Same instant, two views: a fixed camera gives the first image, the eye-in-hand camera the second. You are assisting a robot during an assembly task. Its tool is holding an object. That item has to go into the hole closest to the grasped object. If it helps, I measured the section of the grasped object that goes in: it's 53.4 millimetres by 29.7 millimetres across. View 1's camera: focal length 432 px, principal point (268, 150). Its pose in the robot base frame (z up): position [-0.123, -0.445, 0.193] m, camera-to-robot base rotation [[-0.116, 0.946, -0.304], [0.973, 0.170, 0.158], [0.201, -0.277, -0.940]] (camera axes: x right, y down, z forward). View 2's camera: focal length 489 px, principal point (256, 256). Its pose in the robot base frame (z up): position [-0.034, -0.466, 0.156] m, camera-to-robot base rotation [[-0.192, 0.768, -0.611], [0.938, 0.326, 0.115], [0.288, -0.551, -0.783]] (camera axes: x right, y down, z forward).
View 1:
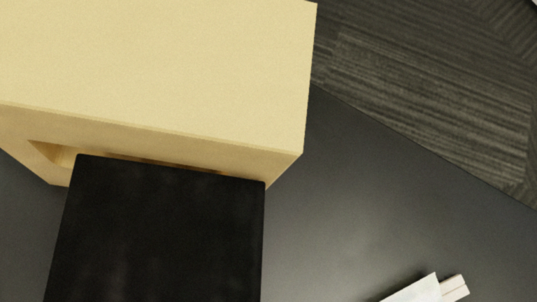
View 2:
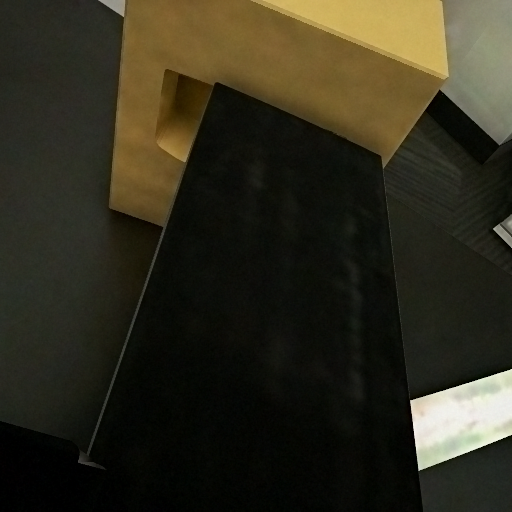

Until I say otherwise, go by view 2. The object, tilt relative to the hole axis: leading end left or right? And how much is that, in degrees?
4 degrees left

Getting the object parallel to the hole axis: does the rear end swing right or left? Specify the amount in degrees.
4 degrees left

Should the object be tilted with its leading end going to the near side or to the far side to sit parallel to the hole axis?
near side

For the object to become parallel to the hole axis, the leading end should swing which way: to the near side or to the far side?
near side

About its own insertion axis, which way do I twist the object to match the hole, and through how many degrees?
Counterclockwise, through 5 degrees.

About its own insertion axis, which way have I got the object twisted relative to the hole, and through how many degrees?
Clockwise, through 5 degrees.
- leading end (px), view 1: (171, 181)
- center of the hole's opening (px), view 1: (135, 169)
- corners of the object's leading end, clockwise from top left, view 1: (76, 151), (266, 178), (243, 204), (85, 184)
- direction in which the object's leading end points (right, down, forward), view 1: [0.04, -0.92, 0.40]
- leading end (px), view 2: (281, 156)
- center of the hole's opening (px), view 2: (244, 144)
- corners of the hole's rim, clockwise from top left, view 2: (165, 66), (349, 137), (308, 207), (151, 150)
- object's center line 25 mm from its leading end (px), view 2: (274, 209)
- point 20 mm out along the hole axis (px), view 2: (229, 187)
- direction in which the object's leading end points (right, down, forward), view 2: [0.11, -0.72, 0.69]
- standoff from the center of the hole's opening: 2.8 mm
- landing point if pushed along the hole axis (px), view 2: (282, 150)
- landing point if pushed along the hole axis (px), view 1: (173, 173)

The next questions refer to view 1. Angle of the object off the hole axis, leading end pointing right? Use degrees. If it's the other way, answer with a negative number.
-2

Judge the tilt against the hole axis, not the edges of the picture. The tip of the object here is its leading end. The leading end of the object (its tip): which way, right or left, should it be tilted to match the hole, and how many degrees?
Right, 2°

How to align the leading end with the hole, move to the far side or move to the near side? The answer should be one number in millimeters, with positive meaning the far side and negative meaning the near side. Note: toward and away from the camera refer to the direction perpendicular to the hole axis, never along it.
4.1

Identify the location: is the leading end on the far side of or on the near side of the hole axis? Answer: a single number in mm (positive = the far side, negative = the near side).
-4.1
